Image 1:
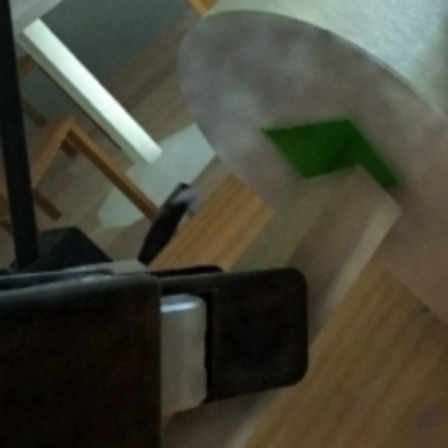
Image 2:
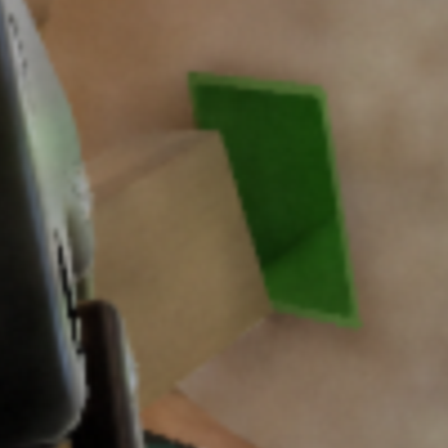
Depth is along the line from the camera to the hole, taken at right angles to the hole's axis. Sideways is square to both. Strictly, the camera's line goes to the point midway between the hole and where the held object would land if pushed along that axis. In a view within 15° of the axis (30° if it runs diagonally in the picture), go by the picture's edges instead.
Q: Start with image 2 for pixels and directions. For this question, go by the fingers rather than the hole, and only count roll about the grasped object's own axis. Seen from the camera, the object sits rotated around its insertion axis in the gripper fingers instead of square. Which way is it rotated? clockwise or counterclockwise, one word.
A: counterclockwise

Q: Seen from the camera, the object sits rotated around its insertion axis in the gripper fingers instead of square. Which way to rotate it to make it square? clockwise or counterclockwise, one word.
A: clockwise

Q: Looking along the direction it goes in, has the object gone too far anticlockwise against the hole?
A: Yes

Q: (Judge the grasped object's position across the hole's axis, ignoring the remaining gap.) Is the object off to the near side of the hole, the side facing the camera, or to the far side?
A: far

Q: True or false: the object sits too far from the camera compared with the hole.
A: True
